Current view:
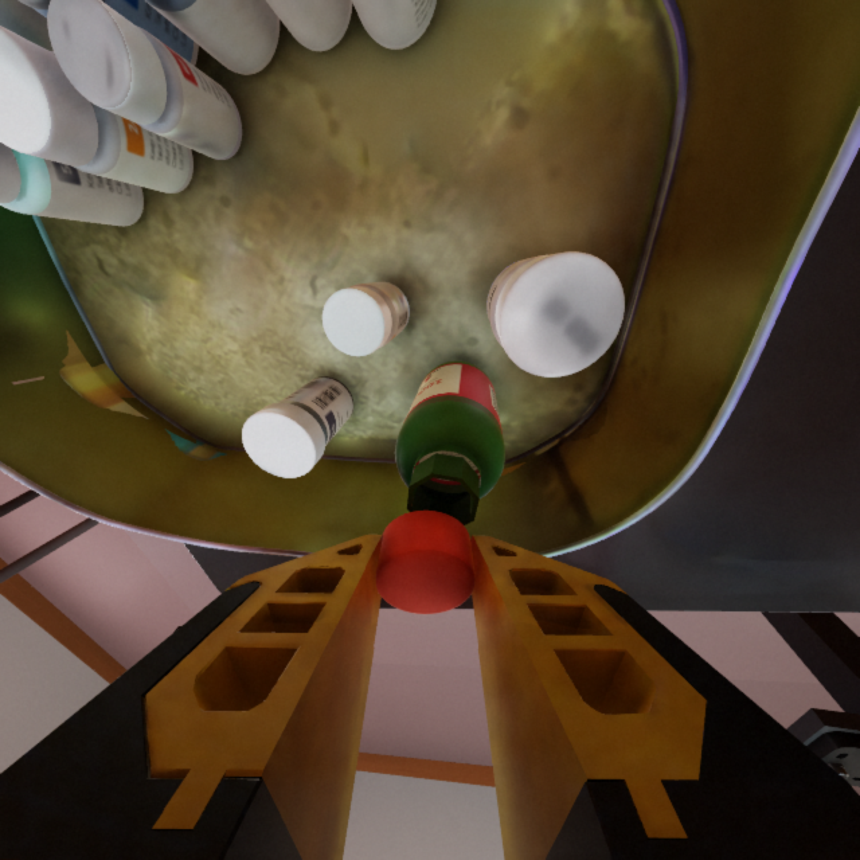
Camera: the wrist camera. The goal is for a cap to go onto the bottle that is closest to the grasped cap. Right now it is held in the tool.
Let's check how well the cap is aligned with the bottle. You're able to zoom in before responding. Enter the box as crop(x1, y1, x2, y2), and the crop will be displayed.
crop(360, 460, 550, 650)
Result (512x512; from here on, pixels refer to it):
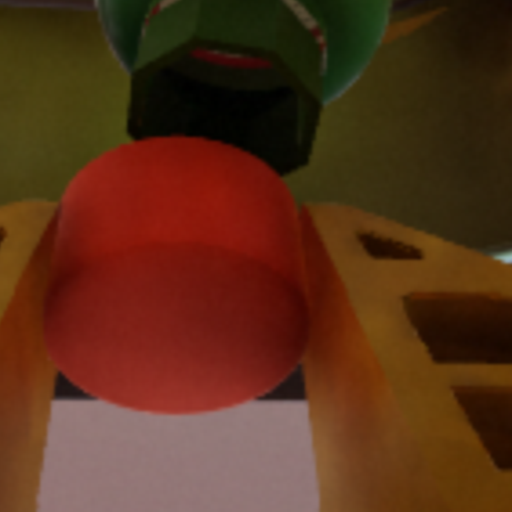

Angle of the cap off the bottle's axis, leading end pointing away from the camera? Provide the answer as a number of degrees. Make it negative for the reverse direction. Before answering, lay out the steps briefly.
Leading end at (177, 222)
10 mm back along its center line: (176, 298)
If it were straight, that would be at (164, 296)
The difference has a component of 0.3 px away from the camera
At about 6.36 px/mm, that's 0.3 / 6.36 = 0.0 mm
Its rear end leans asin(0.0 / 10) = 0° that way
Answer: 0

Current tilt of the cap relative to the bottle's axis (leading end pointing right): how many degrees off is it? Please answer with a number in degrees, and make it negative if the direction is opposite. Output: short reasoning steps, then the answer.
Leading end at (177, 222)
10 mm back along its center line: (176, 298)
If it were straight, that would be at (164, 296)
The difference has a component of 11.9 px right
At about 9.63 px/mm, that's 11.9 / 9.63 = 1.2 mm
Its rear end leans asin(1.2 / 10) = 7° that way, so its leading end points left
Answer: -7

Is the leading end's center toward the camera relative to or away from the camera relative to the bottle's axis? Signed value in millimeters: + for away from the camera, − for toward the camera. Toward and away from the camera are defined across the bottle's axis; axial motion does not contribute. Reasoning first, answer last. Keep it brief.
Leading end at (177, 222), bottle at (220, 119)
Gap along the axis ≈ 2.6 mm
Pushed straight on, it lands at (180, 205)
Its miss has a component of 90.5 px away from the camera
Scale that way ≈ 6.52 px/mm
Offset = 90.5 / 6.52 = 13.9 mm
Answer: 13.9
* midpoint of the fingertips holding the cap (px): (182, 241)
